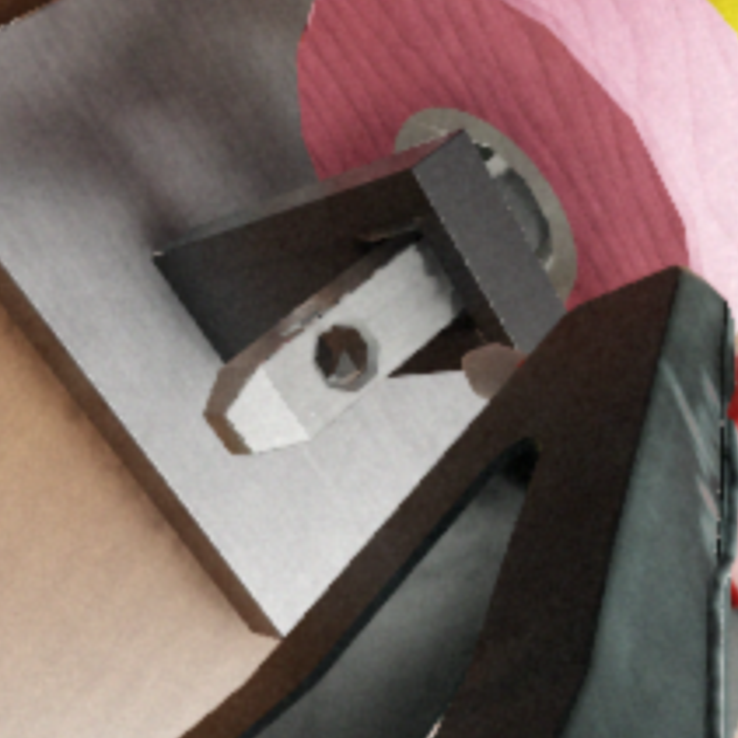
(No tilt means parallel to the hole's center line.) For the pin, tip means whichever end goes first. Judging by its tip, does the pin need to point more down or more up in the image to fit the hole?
down

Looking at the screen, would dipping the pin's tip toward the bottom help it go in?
Yes

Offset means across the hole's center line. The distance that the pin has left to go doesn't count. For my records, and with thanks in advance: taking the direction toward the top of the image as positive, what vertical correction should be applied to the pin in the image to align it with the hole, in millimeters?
+3 mm

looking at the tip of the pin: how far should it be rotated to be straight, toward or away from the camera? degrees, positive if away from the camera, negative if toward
-16°

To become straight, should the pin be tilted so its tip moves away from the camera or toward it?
It should be tilted so its tip moves toward the camera.

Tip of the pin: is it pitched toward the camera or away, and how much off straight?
Away, 16°
